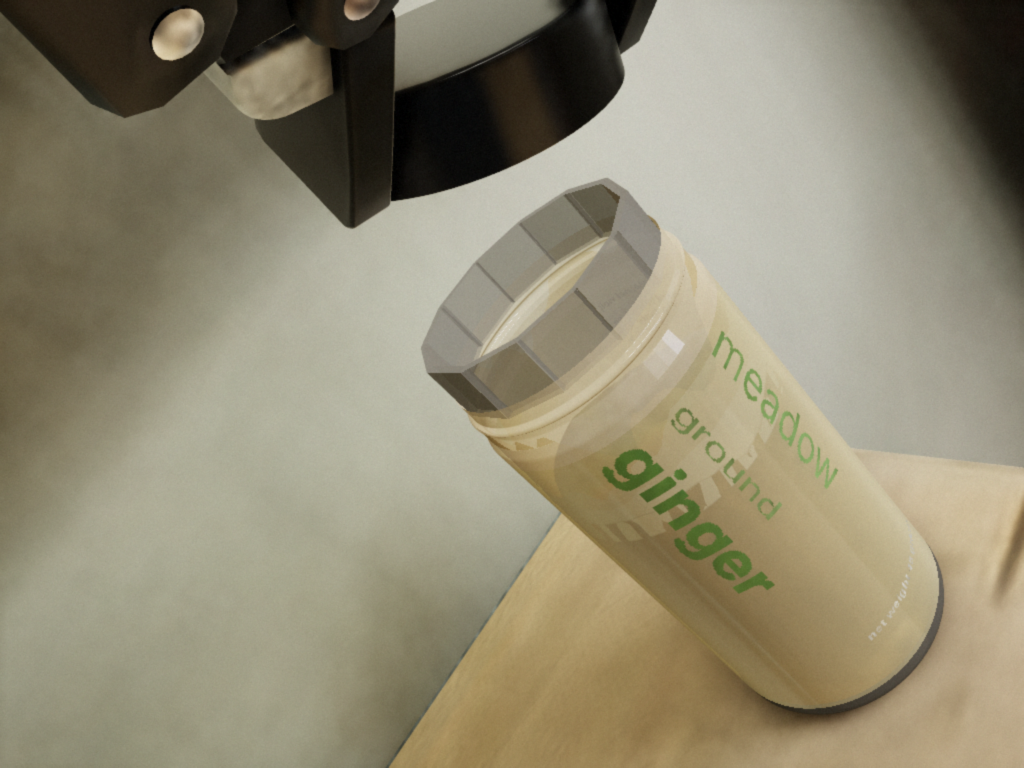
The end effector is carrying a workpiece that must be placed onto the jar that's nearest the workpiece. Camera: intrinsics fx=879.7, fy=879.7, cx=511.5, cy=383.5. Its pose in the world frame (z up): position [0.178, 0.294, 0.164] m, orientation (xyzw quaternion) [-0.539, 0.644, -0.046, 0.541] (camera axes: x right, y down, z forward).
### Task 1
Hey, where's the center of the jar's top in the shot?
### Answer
(518, 273)

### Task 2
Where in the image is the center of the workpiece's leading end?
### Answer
(473, 121)

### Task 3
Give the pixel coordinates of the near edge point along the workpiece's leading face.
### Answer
(510, 168)

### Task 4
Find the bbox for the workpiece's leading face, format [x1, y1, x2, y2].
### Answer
[329, 52, 625, 203]

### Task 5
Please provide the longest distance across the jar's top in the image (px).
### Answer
266

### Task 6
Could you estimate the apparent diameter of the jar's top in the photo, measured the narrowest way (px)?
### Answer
89

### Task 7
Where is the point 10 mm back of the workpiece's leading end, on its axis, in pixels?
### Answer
(449, 59)

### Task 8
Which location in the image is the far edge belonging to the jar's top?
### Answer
(495, 241)

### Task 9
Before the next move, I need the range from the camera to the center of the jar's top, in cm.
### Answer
14.1 cm

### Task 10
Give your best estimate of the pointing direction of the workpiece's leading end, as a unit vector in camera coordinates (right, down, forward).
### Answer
[0.33, 0.76, 0.56]

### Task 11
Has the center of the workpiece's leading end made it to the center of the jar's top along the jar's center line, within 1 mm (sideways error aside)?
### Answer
no

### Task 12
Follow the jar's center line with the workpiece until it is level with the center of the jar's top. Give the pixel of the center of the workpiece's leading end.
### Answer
(556, 217)

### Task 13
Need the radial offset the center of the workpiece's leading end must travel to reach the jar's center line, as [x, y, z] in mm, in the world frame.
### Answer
[-11.6, 6.0, 0.0]

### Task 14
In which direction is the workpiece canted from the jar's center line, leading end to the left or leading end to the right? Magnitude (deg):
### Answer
19° left

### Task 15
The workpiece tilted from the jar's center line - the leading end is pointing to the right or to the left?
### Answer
left

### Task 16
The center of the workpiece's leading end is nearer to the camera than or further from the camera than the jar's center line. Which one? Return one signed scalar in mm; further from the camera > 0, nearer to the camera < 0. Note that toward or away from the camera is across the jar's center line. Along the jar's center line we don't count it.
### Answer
8

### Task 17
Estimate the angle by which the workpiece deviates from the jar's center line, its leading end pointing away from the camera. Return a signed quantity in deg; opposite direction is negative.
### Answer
9

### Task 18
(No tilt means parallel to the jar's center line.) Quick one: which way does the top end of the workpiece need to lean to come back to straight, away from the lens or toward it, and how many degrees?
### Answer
Away from the lens, 9°

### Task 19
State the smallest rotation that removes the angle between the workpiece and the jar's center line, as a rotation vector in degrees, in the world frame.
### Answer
[-21, -1, 0]

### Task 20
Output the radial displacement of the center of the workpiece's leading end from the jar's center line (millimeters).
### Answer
13
